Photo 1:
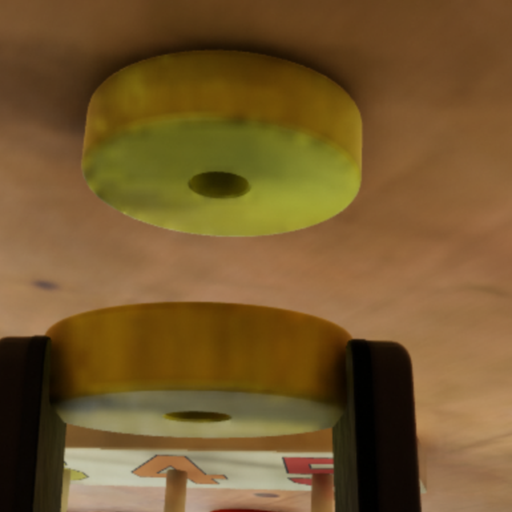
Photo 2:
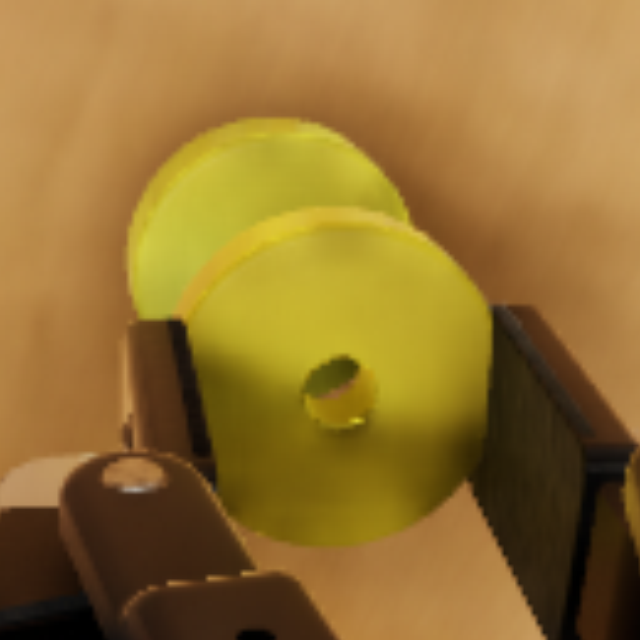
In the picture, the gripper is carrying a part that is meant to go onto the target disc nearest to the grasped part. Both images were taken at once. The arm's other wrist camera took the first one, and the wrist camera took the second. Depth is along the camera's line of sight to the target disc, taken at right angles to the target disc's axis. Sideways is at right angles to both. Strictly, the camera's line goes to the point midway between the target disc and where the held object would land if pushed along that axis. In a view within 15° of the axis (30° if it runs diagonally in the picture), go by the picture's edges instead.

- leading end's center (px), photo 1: (198, 338)
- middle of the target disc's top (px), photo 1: (219, 185)
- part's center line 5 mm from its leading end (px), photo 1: (197, 380)
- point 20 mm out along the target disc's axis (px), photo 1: (209, 334)
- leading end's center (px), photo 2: (325, 366)
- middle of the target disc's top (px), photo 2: (278, 275)
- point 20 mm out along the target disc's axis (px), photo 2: (312, 332)
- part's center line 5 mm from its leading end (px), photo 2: (332, 380)
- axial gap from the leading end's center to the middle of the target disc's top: 21.7 mm
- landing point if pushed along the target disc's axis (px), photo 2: (287, 301)
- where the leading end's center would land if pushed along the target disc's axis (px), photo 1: (209, 173)

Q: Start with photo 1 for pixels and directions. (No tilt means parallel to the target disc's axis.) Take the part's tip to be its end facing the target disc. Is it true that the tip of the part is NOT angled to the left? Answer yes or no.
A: no

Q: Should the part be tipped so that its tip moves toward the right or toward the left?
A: Its tip should move toward the right.

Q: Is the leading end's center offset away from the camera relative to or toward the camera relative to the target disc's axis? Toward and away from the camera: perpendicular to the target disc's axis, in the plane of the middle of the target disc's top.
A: toward

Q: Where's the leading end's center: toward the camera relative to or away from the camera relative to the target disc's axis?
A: toward

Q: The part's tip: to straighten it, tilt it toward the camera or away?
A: Away, by 4°.

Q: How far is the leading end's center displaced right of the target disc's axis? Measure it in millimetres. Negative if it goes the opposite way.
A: -1.3

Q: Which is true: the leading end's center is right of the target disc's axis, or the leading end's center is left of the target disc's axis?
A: left

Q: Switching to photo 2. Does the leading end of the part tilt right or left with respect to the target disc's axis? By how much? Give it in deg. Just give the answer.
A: 0 degrees
